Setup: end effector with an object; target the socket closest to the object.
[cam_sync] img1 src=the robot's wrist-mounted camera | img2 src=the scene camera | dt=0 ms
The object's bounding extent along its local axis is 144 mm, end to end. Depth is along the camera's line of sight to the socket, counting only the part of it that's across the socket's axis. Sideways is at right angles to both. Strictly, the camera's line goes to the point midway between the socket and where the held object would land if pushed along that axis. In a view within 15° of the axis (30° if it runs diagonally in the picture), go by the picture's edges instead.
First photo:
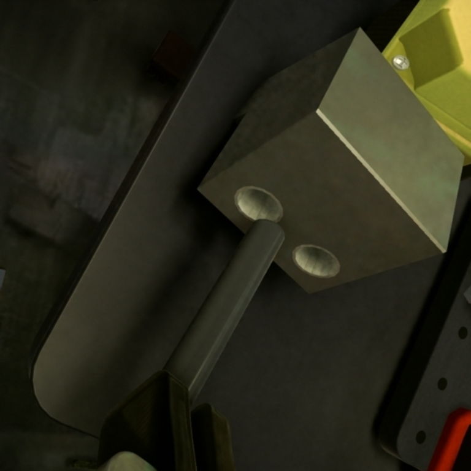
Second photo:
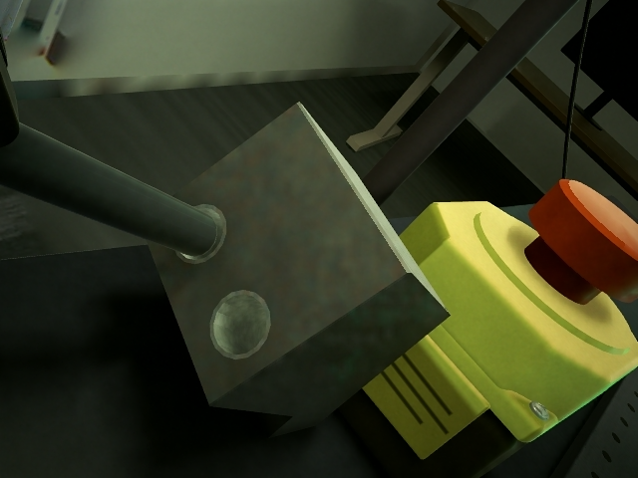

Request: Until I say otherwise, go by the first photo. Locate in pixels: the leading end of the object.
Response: (270, 227)
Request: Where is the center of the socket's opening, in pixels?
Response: (258, 206)
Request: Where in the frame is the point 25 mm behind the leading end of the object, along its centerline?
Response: (234, 290)
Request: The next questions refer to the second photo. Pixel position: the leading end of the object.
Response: (202, 236)
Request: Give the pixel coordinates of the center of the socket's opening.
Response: (199, 233)
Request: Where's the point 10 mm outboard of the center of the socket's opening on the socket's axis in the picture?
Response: (175, 219)
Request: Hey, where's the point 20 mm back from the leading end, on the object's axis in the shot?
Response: (142, 210)
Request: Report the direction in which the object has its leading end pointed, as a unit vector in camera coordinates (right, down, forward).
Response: [0.47, 0.27, 0.84]
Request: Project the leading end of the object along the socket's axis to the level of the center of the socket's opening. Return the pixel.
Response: (216, 244)
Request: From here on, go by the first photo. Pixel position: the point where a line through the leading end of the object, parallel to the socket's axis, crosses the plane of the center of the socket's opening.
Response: (276, 214)
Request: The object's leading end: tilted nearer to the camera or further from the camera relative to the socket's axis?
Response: Nearer
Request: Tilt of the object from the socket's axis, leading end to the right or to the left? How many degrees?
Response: 3 degrees right
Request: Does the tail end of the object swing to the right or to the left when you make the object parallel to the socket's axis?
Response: Right
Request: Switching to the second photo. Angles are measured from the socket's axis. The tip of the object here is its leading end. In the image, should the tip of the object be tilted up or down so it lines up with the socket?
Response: down
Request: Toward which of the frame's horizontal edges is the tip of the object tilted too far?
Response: Toward the top edge
